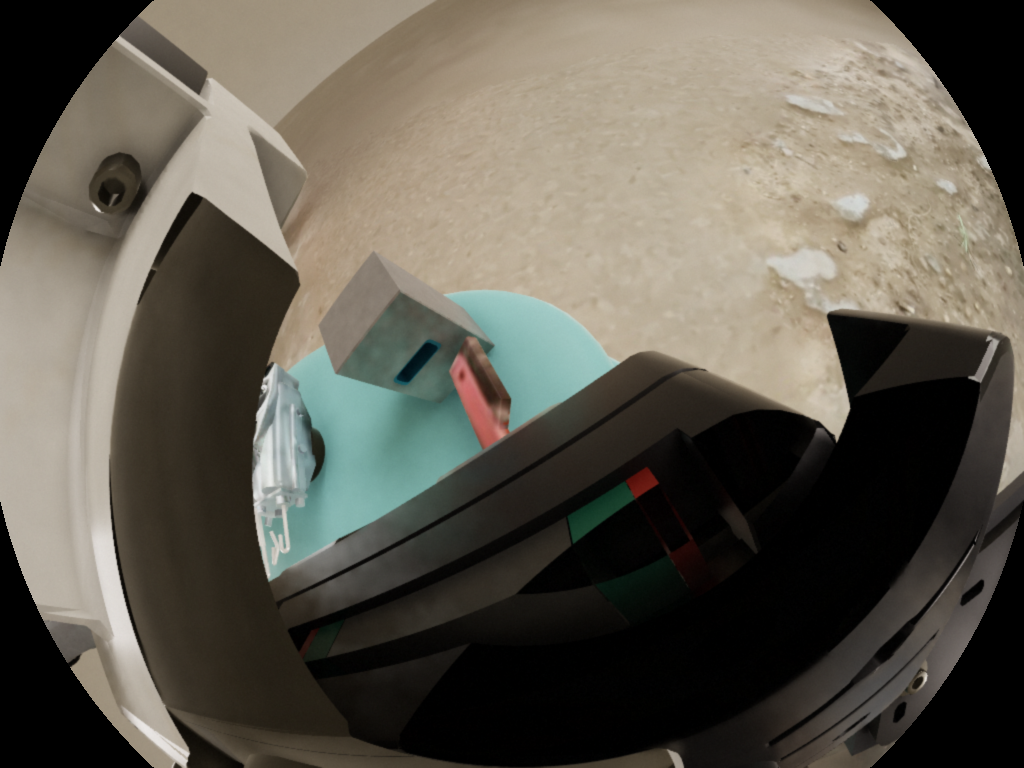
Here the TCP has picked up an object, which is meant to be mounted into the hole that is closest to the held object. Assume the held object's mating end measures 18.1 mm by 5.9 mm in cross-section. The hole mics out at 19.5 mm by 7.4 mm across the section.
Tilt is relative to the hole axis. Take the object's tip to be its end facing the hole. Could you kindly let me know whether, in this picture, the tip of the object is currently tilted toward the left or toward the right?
The tip is tilted toward the right.
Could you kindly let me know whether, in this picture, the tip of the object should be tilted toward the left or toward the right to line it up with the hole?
The tip should be tilted toward the left.
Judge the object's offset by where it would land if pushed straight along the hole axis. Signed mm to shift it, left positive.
16 mm
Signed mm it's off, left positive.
-16 mm
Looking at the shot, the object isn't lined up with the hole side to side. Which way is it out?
Right
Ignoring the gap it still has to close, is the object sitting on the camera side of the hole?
No
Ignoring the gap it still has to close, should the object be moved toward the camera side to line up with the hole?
Yes
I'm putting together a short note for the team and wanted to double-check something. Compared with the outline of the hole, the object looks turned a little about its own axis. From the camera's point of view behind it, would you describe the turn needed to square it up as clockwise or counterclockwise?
Clockwise
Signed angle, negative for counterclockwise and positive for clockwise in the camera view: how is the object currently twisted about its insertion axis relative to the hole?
-22.2°
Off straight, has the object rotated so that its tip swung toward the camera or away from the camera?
Away from the camera
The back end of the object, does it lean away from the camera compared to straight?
No
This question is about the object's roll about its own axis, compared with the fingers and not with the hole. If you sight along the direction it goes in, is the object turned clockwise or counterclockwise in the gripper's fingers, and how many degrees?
Counterclockwise, 30.5 degrees
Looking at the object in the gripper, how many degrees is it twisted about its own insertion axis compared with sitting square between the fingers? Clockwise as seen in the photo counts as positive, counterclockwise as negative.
-30.5°
